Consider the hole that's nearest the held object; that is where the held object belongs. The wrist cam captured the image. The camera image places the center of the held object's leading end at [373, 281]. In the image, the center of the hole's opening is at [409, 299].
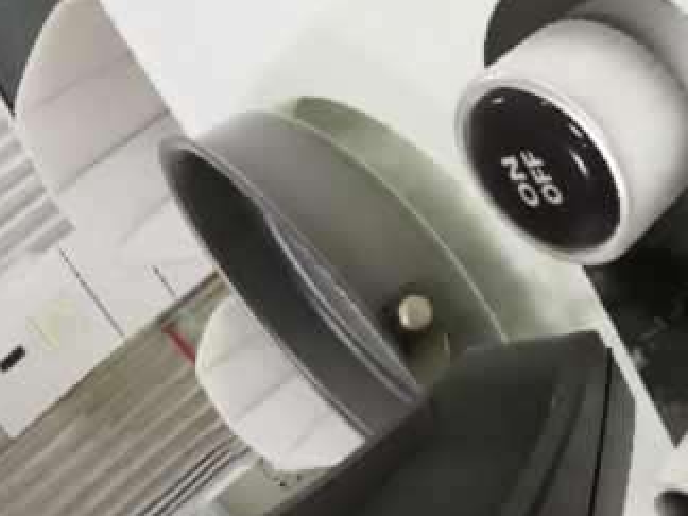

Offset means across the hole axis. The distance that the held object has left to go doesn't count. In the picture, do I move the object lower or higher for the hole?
Move it lower in the picture.
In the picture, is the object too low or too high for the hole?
It's too high in the picture.
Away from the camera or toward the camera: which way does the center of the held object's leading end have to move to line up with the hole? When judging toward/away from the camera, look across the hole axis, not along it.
toward
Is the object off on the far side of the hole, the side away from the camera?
Yes
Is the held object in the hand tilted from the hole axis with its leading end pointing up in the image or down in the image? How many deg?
1° up
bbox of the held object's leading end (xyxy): [251, 113, 526, 423]
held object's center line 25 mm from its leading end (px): [321, 327]
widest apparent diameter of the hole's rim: 462 px
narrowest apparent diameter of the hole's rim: 170 px
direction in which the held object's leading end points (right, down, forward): [0.69, -0.61, 0.38]
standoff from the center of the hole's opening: 2.5 mm
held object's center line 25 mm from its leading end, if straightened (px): [320, 326]
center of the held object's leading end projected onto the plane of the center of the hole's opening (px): [378, 277]
